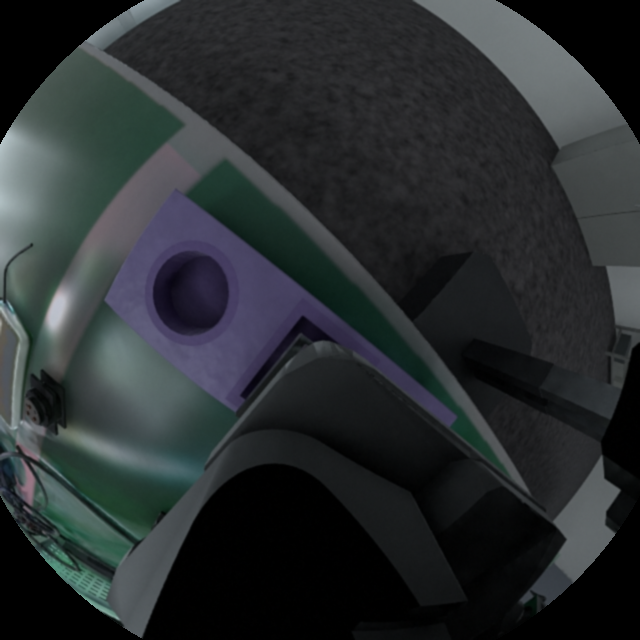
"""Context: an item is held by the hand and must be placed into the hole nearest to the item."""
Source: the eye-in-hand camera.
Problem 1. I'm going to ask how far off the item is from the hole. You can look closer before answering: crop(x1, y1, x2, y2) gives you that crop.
crop(200, 250, 410, 460)
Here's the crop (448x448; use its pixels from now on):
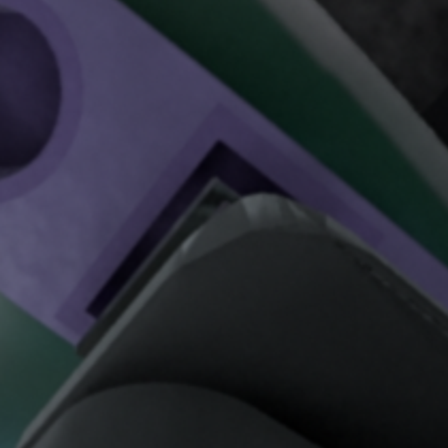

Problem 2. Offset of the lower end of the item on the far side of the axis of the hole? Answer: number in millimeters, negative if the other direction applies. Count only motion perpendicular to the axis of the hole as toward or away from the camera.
4.6

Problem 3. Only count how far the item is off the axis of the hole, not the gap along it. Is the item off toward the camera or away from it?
away

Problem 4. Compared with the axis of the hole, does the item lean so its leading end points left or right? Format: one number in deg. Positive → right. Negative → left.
-3.5

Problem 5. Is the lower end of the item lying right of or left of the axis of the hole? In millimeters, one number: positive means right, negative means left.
-3.0

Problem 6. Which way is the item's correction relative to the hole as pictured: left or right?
Right

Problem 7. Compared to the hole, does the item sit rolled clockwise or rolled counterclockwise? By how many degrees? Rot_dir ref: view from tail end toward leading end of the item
0.6° clockwise

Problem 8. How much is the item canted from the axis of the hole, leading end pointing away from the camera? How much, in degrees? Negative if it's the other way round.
-6.7

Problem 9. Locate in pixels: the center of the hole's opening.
[219, 280]

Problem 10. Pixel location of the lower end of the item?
[211, 313]

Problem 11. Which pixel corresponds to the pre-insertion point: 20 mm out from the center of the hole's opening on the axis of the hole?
[226, 315]

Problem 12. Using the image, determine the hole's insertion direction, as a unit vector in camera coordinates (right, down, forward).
[-0.13, -0.13, 0.98]

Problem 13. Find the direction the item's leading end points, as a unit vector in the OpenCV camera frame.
[-0.21, -0.24, 0.95]

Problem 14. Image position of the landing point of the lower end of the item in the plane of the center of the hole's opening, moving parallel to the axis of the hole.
[210, 299]

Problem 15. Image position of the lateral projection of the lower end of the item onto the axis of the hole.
[221, 293]
